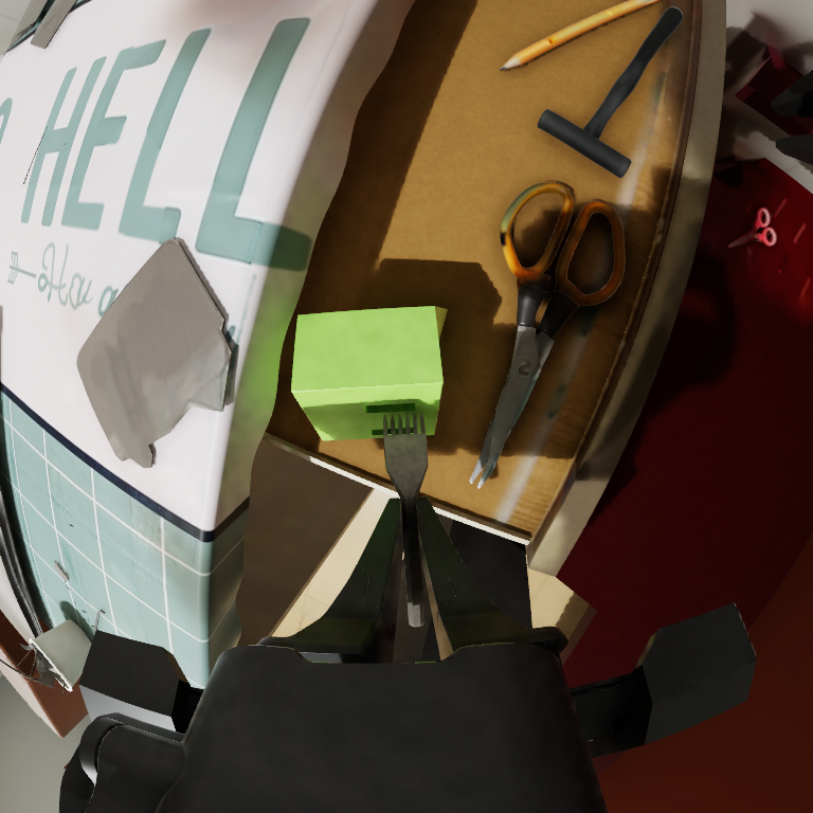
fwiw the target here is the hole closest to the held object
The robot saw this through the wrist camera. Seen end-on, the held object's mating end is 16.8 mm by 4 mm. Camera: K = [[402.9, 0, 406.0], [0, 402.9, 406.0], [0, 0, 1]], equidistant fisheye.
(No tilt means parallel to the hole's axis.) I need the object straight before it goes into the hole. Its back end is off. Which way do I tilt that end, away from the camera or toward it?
Toward the camera.

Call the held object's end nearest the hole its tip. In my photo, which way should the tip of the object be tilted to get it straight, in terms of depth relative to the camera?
Away from the camera

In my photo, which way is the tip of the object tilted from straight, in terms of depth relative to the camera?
Toward the camera

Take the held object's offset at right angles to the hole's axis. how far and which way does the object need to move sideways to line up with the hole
5.0 mm left

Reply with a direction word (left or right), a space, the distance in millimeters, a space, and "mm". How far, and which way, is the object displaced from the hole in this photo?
right 5.0 mm

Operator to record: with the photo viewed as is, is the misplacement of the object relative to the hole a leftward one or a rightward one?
Rightward
